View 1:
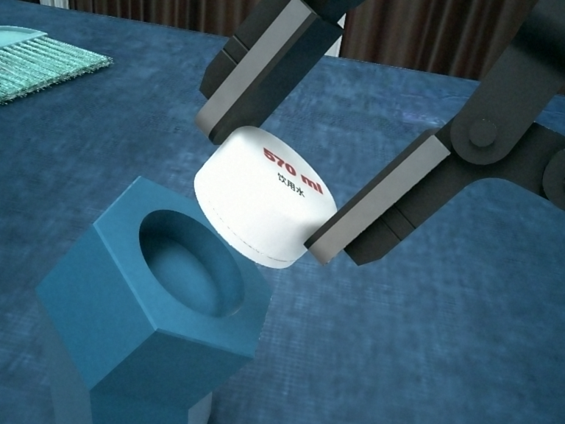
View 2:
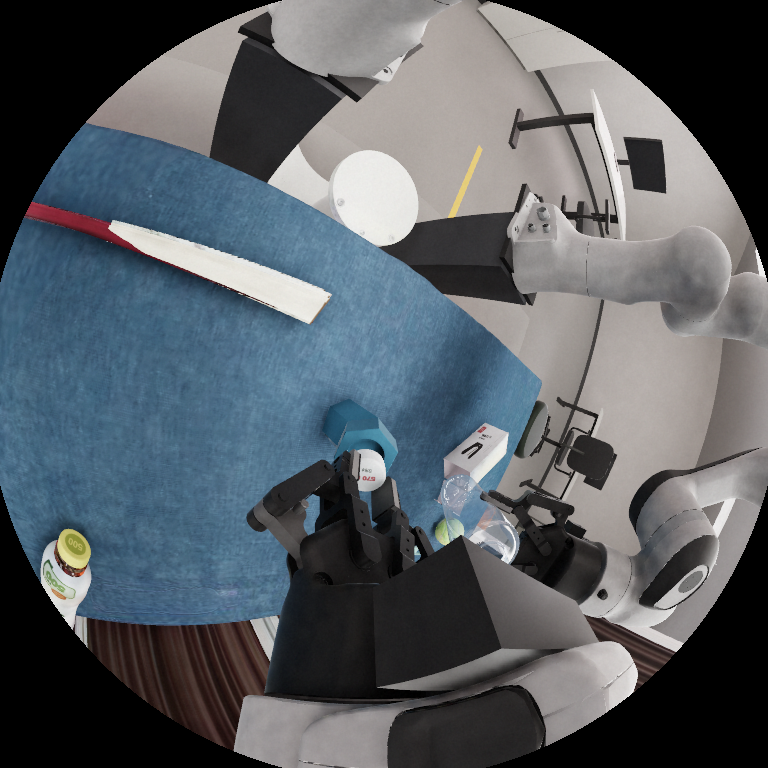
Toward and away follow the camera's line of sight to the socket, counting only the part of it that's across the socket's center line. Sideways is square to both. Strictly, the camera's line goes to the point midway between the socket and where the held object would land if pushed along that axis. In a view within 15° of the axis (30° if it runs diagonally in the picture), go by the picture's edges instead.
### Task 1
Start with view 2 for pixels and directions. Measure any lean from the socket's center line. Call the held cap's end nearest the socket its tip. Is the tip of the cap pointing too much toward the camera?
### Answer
Yes
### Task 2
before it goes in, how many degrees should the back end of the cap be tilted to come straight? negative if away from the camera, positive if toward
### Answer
+1.7°
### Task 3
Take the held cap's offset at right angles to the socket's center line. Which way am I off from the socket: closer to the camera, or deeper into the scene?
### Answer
Closer to the camera.
